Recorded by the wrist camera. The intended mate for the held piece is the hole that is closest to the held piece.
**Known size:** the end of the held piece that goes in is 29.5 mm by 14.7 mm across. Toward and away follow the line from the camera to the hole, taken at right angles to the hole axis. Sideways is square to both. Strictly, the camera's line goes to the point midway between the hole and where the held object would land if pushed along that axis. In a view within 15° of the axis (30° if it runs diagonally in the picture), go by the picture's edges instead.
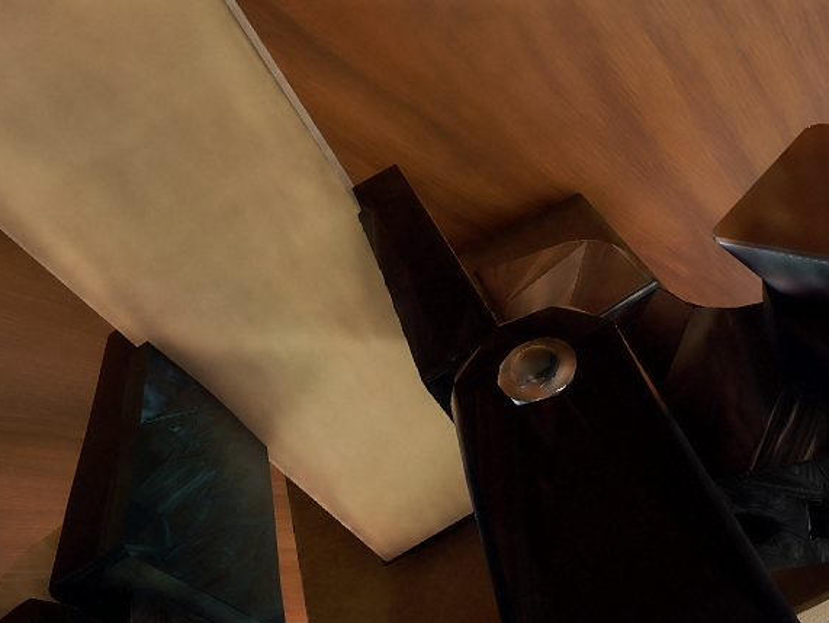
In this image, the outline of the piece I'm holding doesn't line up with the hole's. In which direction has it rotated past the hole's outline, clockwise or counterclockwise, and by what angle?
Counterclockwise, 3°.
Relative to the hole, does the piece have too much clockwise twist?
No.
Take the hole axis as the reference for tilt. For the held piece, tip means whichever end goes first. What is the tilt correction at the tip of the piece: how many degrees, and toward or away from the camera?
9° away from the camera
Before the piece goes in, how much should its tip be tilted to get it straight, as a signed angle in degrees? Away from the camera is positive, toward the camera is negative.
+9°
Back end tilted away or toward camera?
away
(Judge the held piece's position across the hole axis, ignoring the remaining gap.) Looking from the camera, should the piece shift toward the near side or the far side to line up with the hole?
Far side
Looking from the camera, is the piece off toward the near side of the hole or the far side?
Near side
